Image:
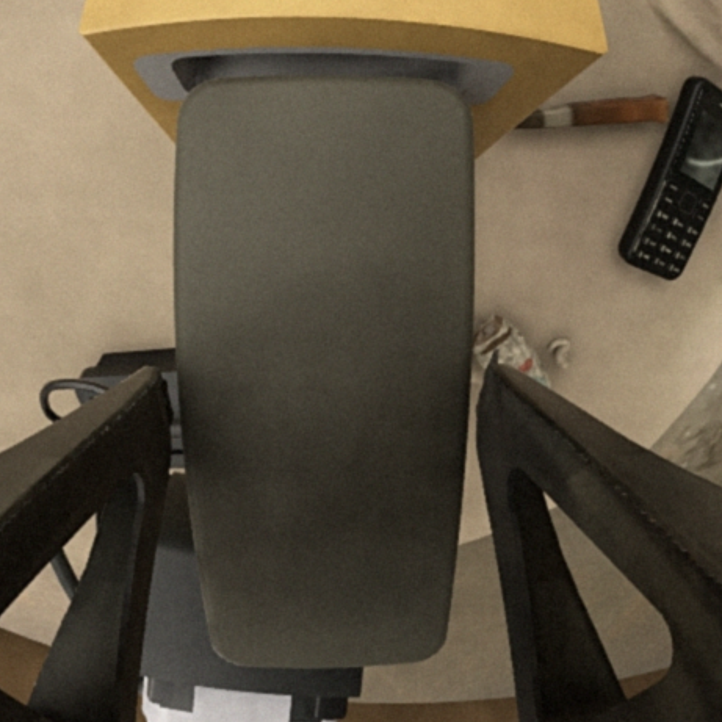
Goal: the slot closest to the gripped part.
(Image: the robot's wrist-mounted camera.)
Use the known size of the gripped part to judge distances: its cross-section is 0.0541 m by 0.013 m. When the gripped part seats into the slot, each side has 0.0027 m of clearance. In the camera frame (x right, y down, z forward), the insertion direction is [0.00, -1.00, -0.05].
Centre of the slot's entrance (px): [324, 74]
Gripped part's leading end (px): [325, 82]
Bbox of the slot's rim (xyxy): [166, 58, 483, 100]
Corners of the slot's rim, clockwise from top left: [166, 58], [483, 65], [456, 100], [188, 96]
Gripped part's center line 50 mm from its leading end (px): [324, 347]
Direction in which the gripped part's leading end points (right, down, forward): [0.00, -0.99, -0.11]
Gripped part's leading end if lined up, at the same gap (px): [324, 92]
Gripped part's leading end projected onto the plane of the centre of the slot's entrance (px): [326, 64]
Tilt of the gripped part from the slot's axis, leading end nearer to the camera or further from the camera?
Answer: Nearer
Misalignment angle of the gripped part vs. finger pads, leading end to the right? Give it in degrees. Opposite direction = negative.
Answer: -1
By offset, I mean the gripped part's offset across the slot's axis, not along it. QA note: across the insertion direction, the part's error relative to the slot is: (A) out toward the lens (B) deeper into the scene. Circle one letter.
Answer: A
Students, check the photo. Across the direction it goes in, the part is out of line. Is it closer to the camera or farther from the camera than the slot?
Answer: Closer
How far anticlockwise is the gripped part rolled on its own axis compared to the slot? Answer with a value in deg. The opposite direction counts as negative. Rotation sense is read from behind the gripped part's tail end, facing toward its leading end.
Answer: 1
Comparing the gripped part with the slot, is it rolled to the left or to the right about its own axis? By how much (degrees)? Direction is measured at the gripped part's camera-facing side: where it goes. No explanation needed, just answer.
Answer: Left, 1 degree
